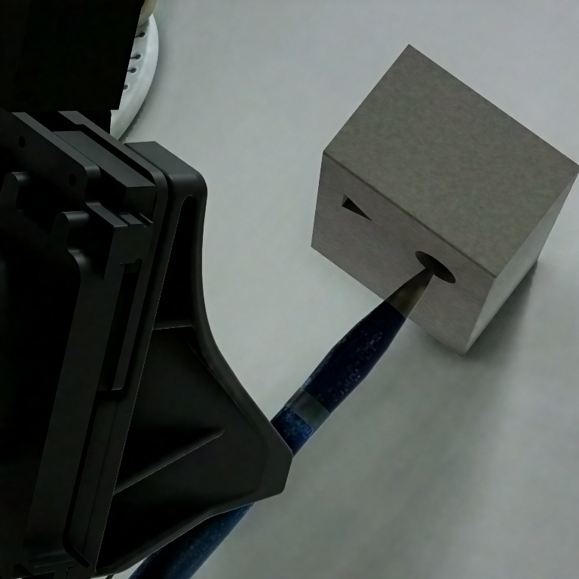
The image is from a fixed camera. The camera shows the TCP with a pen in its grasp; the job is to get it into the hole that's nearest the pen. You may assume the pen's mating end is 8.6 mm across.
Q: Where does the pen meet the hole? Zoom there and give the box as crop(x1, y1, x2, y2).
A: crop(310, 210, 470, 370)
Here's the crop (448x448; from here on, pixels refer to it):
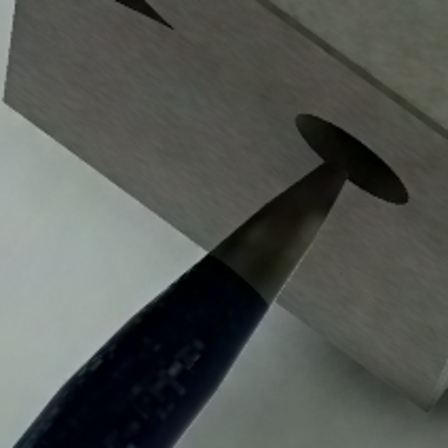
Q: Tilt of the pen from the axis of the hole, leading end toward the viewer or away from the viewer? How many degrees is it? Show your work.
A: Leading end at [339, 166]
20 mm back along its center line: [196, 329]
If it were straight, that would be at [209, 334]
The difference has a component of 5.3 px away from the viewer
At about 2.6 px/mm, that's 5.3 / 2.6 = 2.0 mm
Its rear end leans asin(2.0 / 20) = 6° that way, so its leading end points toward the viewer
So: Toward, 6 deg
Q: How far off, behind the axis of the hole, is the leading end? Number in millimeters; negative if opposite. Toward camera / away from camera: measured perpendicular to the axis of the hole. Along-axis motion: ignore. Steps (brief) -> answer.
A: Leading end at [339, 166], hole at [351, 159]
Gap along the axis ≈ 0.2 mm
Pushed straight in, it lands at [340, 165]
Its miss has a component of 12.0 px away from the viewer
Scale that way ≈ 2.96 px/mm
Offset = 12.0 / 2.96 = 4.1 mm
So: 4.1
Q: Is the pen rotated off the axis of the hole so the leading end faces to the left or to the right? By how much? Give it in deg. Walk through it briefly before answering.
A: Leading end at [339, 166]
20 mm back along its center line: [196, 329]
If it were straight, that would be at [209, 334]
The difference has a component of 13.6 px to the left
At about 10.98 px/mm, that's 13.6 / 10.98 = 1.2 mm
Its rear end leans asin(1.2 / 20) = 3° that way, so its leading end points to the right
So: Right, 3 deg
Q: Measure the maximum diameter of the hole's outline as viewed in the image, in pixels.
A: 141 px
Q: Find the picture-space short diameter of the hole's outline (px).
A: 38 px
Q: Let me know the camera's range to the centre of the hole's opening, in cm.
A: 58.3 cm
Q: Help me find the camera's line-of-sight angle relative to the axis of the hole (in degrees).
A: 74 deg
